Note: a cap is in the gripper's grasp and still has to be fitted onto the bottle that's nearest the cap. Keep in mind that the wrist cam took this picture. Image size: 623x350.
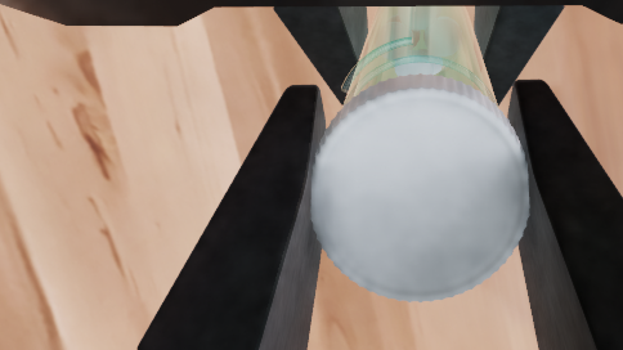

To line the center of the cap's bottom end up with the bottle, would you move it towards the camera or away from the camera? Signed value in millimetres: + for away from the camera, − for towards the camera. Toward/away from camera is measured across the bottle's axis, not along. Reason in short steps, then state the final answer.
Leading end at [419, 175], bottle at [420, 136]
Gap along the axis ≈ 8.5 mm
Pushed straight on, it lands at [419, 147]
Its miss has a component of 11.2 px away from the camera
Scale that way ≈ 6.9 px/mm
Offset = 11.2 / 6.9 = 1.6 mm
Final answer: -1.6

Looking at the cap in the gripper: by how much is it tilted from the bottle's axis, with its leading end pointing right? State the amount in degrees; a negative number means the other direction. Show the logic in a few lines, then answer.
Leading end at [419, 175]
10 mm back along its center line: [421, 211]
If it were straight, that would be at [420, 215]
The difference has a component of 1.3 px right
At about 9.03 px/mm, that's 1.3 / 9.03 = 0.1 mm
Its tail end leans asin(0.1 / 10) = 1° that way, so its leading end points left
Final answer: -1

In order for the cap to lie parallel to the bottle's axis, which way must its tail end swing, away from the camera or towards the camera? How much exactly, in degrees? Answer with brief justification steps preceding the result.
If it were straight, the cap would be seen about 25° from end-on
It's seen about 23° from end-on
Its tail end leans 25 - 23 = 2° towards the camera, so its leading end points away from the camera
Final answer: Away, 2 deg

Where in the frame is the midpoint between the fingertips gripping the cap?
[416, 104]

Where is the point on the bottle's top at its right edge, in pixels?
[504, 134]
